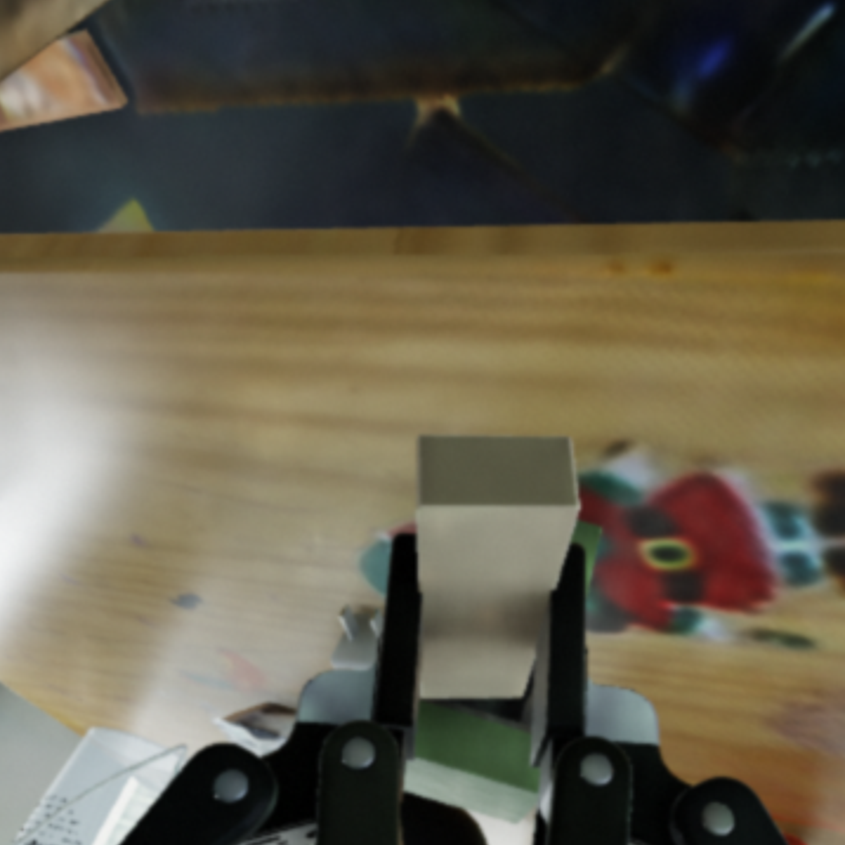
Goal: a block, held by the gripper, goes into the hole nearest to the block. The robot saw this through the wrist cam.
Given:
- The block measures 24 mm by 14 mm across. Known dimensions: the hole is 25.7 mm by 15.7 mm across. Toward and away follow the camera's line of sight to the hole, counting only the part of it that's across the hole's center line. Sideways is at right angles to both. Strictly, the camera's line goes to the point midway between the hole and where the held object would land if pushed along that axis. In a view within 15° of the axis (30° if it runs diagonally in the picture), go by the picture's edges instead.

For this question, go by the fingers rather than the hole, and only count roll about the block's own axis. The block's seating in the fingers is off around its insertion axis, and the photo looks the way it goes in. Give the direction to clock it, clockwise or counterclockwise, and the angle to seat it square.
clockwise, 5°
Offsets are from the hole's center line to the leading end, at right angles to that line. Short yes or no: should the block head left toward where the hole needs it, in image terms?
No
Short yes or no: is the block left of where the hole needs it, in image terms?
Yes
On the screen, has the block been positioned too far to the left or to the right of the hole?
It has been positioned too far to the left.
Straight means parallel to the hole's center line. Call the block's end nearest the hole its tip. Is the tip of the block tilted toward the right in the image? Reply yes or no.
yes
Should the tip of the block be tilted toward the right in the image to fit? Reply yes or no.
no
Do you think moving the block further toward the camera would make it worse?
Yes
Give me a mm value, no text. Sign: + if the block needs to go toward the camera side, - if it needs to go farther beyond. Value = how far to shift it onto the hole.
-3
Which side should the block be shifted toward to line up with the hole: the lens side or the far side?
the far side
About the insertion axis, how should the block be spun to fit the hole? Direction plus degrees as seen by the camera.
CW 17°
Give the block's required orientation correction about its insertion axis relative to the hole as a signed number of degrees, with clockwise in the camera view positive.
17°
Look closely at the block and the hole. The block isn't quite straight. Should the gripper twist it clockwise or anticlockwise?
clockwise
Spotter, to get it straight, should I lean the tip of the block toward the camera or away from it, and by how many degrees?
Toward the camera, 2°
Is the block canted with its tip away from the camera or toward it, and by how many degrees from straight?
Tip away from the camera, 2°
